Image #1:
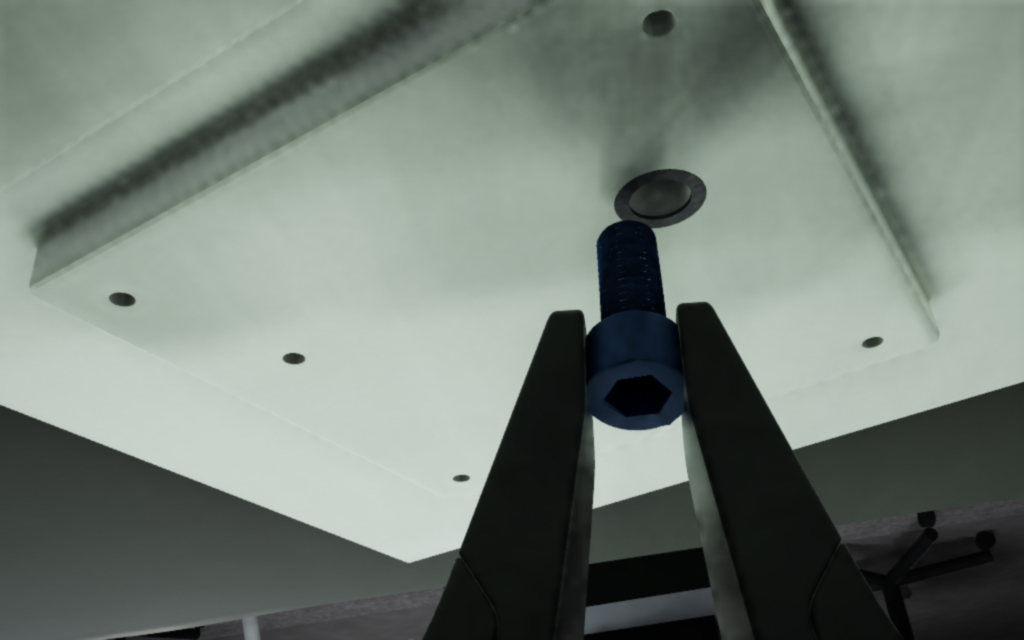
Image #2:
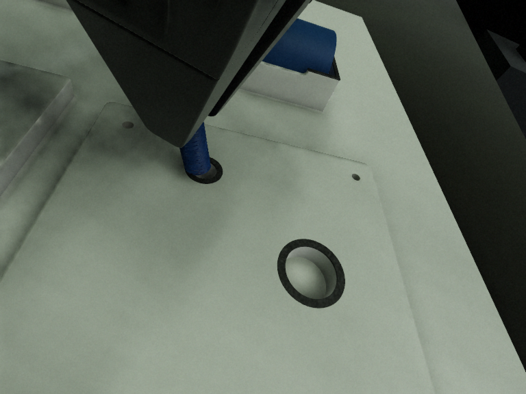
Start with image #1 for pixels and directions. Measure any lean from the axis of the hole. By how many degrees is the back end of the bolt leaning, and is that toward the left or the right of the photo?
3°, toward the left.
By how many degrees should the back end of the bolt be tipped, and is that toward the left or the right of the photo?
3°, toward the right.
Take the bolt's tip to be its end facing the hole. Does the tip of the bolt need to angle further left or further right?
Further left
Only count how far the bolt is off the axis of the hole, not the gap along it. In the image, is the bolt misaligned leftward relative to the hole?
Yes
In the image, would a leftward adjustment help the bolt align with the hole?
No
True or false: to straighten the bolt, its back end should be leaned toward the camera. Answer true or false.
false
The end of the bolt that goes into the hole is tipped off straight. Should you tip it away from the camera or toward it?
toward
